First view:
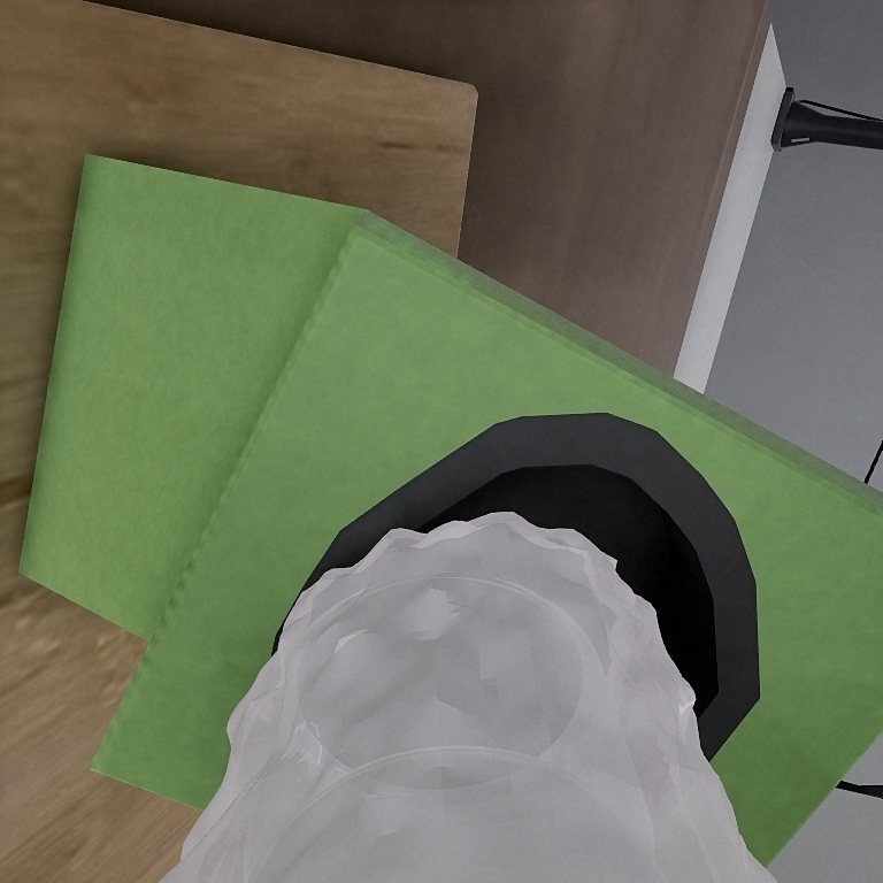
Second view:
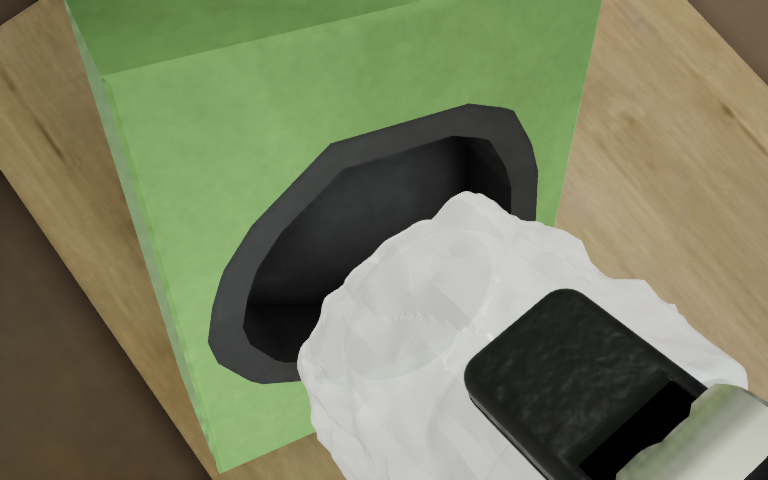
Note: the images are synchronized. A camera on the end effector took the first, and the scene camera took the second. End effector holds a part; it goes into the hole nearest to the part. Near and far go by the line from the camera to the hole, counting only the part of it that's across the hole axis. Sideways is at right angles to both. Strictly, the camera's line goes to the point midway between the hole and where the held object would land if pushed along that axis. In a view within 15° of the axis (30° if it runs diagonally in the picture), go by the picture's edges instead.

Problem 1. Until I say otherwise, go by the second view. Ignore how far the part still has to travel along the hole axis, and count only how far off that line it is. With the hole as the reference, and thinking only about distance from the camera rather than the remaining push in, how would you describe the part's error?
Further from the camera than the target

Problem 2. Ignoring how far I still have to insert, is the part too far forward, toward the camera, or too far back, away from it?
It's too far back.

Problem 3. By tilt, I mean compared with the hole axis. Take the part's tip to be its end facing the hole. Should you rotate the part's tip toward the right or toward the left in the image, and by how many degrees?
Toward the right, 7°
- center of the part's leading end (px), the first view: (459, 680)
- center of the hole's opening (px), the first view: (527, 668)
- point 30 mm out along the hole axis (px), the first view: (569, 841)
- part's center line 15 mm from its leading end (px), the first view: (467, 772)
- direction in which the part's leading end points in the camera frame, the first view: [-0.04, -0.44, 0.90]
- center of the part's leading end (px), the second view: (411, 304)
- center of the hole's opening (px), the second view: (388, 263)
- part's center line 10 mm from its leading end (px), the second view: (441, 333)
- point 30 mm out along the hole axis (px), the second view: (468, 370)
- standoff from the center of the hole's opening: 4.6 mm
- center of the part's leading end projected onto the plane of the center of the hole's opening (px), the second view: (401, 290)
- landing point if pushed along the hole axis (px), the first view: (457, 660)
